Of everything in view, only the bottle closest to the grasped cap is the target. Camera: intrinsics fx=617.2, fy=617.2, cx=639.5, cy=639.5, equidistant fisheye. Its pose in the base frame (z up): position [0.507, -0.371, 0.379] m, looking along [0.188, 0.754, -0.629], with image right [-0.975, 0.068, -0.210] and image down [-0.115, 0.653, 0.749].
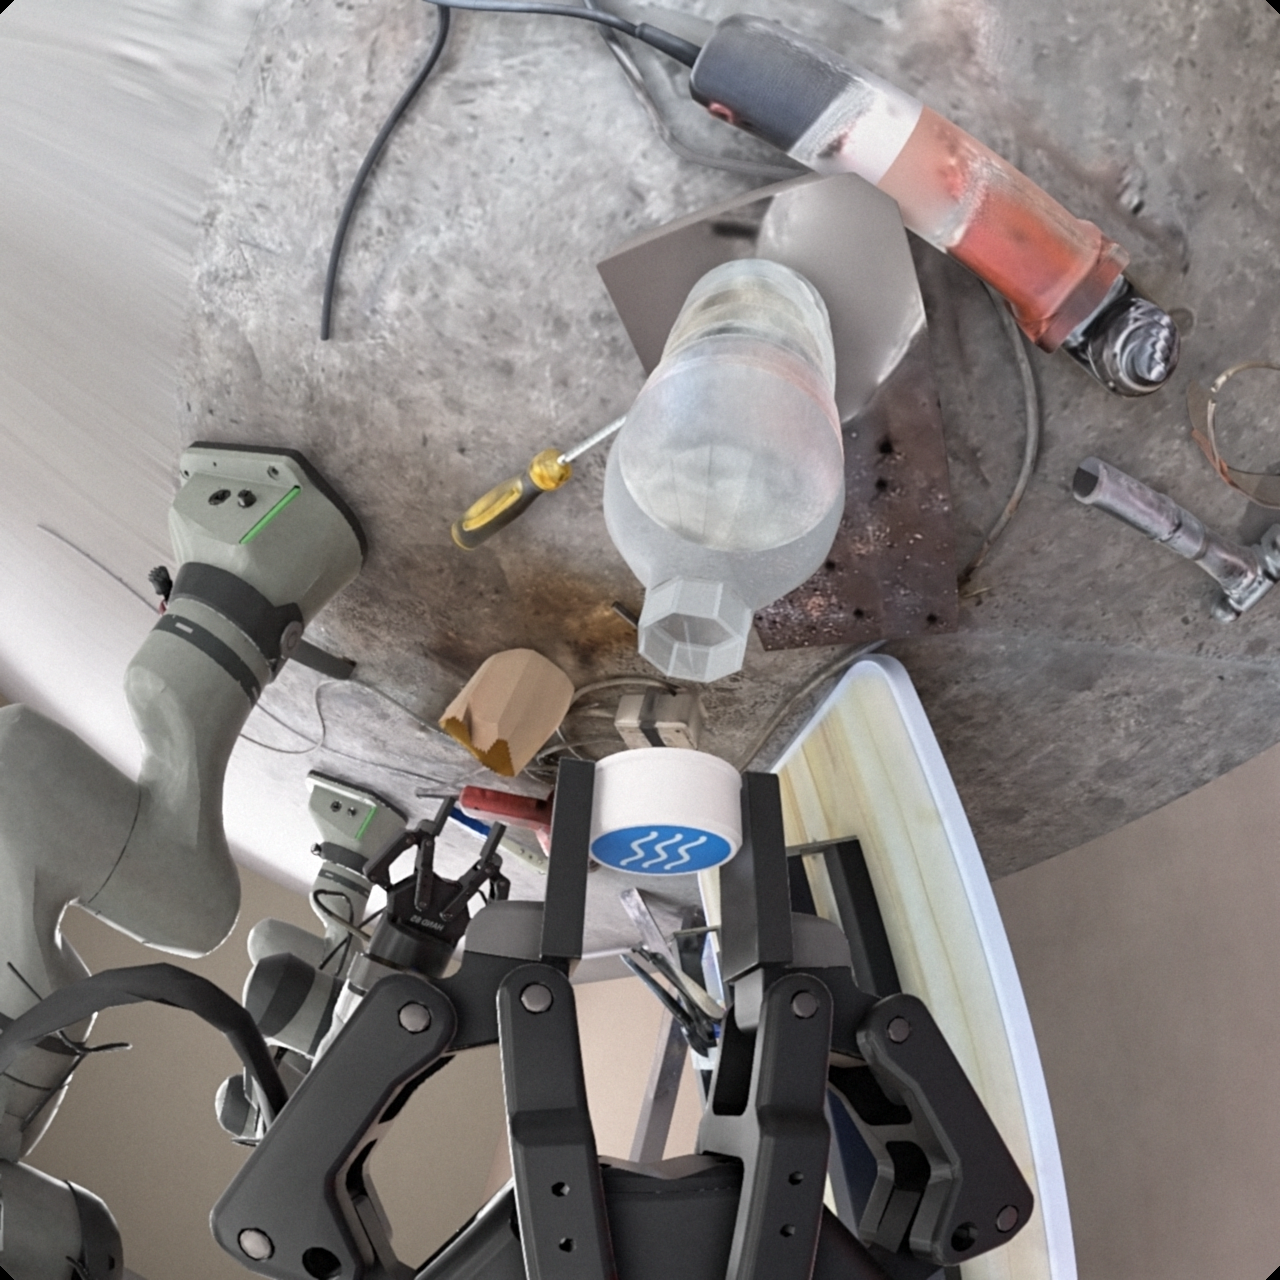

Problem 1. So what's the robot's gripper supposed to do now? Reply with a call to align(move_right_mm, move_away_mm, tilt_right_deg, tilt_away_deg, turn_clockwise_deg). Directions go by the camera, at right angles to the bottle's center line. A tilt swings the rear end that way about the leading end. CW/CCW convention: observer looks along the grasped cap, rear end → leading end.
align(-0.4, -3.2, -11, 1, 0)
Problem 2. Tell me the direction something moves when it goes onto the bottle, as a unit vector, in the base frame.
[0.00, 0.00, -1.00]
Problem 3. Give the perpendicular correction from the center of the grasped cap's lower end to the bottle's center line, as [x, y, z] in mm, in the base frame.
[-0.1, -3.2, 0.0]
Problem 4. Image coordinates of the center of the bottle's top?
(690, 647)
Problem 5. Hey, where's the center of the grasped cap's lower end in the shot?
(662, 787)
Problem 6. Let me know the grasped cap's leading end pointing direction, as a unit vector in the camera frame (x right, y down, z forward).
[0.03, -0.76, 0.65]
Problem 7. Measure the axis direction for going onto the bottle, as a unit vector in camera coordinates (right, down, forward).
[0.21, -0.75, 0.63]
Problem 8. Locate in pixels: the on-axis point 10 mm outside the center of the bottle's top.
(683, 682)
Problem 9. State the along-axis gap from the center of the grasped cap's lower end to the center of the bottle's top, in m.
0.0343 m
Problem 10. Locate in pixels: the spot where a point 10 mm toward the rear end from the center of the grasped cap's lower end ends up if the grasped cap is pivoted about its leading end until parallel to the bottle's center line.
(652, 832)
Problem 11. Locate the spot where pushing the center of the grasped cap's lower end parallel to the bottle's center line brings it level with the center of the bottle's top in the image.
(690, 656)
